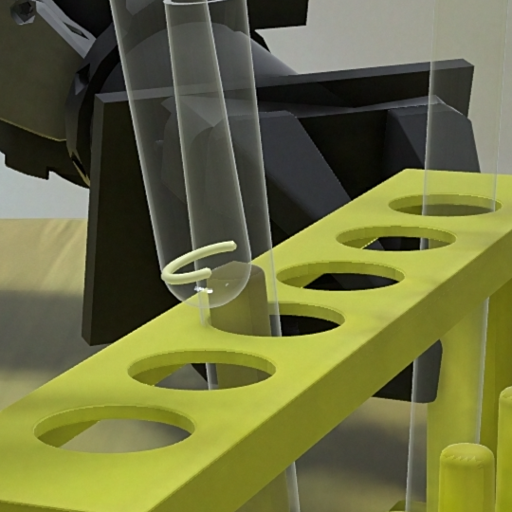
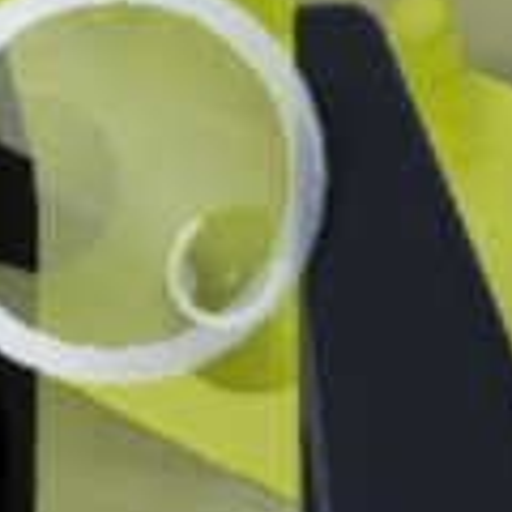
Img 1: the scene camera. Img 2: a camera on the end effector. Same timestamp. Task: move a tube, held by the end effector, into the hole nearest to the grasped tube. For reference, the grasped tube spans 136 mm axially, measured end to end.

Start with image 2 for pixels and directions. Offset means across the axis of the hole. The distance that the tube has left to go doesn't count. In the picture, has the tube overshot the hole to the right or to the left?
It has overshot to the left.
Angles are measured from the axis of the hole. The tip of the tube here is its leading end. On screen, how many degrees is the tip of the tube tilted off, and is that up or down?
10.2°, up
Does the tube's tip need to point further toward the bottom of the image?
Yes
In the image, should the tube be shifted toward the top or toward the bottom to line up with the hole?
Toward the bottom
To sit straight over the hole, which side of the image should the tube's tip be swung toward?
Right
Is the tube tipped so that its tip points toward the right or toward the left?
Its tip points toward the left.
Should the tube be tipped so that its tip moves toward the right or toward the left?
Its tip should move toward the right.
